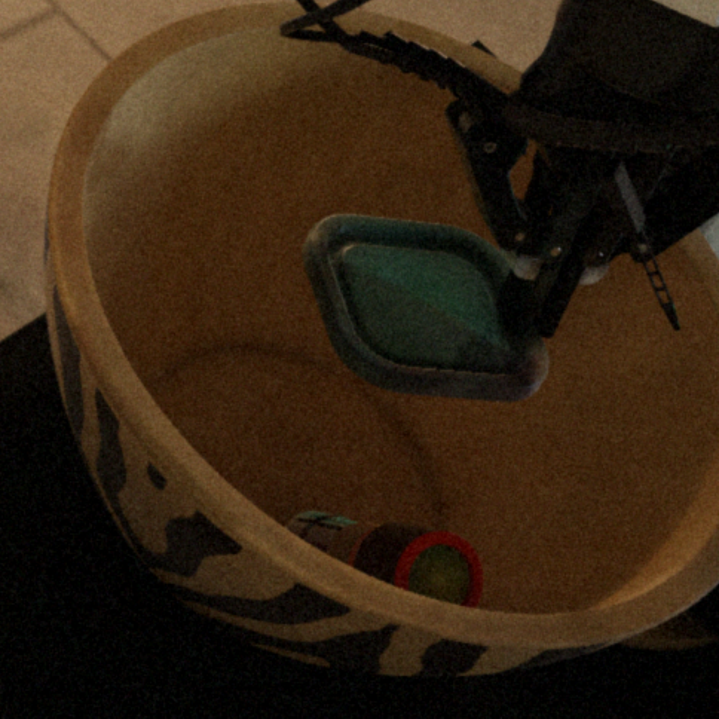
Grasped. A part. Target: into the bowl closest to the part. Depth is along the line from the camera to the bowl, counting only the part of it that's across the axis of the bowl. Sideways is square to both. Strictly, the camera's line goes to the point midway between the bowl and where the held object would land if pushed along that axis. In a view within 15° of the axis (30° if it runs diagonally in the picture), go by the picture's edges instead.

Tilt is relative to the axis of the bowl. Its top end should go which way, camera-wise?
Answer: Toward the camera.
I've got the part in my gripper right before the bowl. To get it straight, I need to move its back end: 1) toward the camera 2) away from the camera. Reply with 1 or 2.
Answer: 1
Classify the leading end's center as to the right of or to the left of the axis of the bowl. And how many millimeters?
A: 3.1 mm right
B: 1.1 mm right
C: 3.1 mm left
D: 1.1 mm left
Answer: A
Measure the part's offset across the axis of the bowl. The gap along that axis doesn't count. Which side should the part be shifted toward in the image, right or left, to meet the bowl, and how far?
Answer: Left, 3.1 mm
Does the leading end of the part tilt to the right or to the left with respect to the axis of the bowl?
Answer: right
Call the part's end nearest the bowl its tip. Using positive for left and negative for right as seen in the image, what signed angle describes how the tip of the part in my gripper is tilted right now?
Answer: -5.5°
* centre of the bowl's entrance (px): (360, 382)
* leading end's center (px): (421, 311)
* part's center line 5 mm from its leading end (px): (426, 303)
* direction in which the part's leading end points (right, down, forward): [-0.29, 0.73, 0.62]
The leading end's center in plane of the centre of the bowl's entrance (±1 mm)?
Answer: no
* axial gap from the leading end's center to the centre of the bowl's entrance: 51.2 mm
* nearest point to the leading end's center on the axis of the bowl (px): (413, 309)
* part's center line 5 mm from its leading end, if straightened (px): (426, 304)
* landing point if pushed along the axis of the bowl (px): (368, 384)
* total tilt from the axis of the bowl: 7.7°
